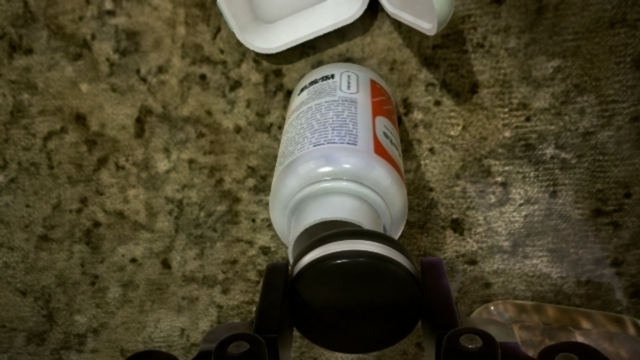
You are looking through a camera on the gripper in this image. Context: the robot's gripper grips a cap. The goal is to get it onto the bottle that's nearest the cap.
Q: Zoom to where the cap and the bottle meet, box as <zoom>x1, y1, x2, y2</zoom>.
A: <zoom>240, 130, 470, 360</zoom>
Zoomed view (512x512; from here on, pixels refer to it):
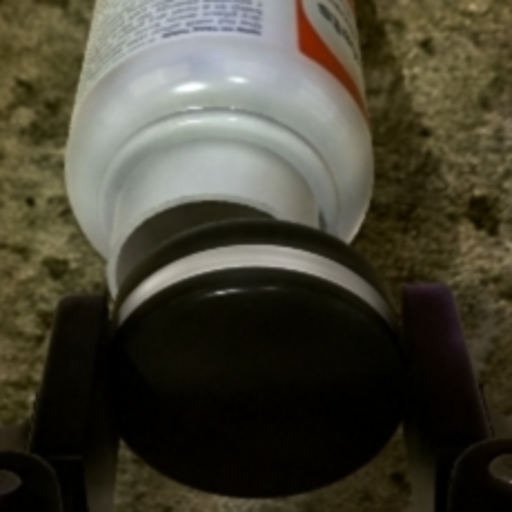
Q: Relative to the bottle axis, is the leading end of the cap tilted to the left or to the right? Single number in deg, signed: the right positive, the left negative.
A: -1
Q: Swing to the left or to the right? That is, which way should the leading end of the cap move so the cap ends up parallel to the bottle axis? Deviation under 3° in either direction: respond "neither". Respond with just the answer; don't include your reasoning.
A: neither
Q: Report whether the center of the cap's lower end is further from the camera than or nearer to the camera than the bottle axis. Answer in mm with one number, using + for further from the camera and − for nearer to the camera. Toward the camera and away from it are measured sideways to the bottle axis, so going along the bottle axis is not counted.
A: -0.3
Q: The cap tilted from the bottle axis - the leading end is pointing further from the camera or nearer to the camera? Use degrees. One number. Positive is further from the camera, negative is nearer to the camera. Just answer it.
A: 0
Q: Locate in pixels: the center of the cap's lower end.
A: (253, 327)
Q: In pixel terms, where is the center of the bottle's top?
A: (213, 278)
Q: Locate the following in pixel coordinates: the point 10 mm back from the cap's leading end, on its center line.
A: (254, 379)
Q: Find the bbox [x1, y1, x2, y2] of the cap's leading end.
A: [111, 215, 397, 426]
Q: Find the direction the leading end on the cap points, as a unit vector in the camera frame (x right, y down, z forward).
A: [0.04, -0.56, 0.83]
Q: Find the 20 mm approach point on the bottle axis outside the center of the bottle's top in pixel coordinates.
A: (209, 379)
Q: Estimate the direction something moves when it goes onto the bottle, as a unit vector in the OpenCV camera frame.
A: [0.05, -0.56, 0.83]
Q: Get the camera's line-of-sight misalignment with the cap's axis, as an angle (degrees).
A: 44°
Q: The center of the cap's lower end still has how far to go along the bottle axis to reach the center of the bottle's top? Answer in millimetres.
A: 10.3 mm
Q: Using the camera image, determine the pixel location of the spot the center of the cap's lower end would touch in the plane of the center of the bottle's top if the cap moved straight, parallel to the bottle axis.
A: (253, 278)
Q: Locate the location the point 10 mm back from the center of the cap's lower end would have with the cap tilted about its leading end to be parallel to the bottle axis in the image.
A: (253, 380)
